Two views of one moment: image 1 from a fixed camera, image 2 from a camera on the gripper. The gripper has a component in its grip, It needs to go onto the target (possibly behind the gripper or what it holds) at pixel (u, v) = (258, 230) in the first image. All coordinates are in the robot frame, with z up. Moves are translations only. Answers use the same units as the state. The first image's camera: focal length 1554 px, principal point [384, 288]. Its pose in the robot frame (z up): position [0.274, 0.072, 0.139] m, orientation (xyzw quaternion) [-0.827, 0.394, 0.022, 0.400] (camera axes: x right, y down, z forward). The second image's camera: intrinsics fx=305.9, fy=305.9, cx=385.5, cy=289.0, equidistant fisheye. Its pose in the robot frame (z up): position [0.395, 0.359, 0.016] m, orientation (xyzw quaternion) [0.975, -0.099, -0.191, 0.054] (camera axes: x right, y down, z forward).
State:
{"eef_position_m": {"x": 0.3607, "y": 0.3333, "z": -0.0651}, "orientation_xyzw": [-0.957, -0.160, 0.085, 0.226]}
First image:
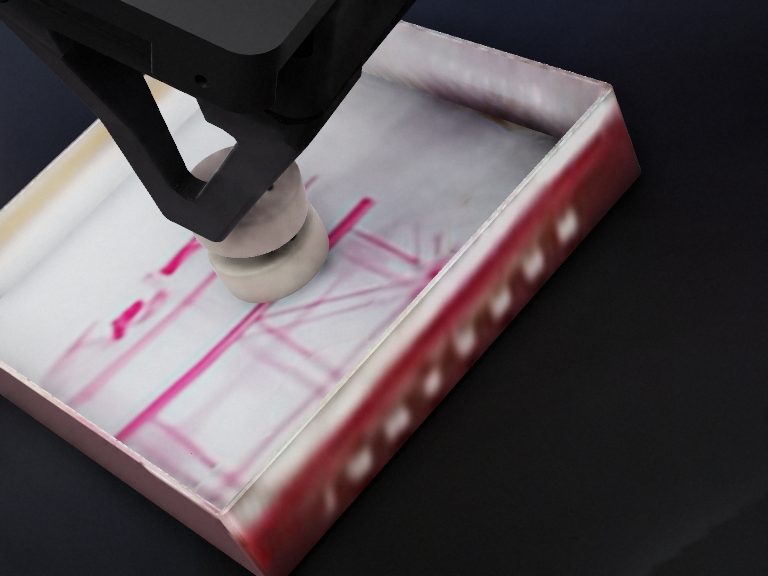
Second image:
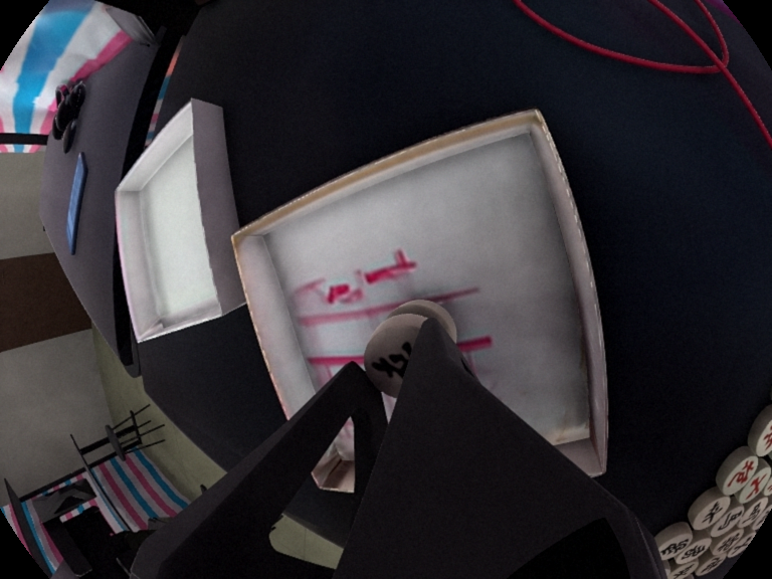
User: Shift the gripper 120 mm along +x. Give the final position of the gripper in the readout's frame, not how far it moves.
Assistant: {"x": 0.4807, "y": 0.3333, "z": -0.0651}
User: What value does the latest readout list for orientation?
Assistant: [-0.957, -0.160, 0.085, 0.226]
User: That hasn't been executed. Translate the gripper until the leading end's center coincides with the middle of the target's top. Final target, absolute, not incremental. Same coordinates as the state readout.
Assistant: {"x": 0.3611, "y": 0.3344, "z": -0.0707}
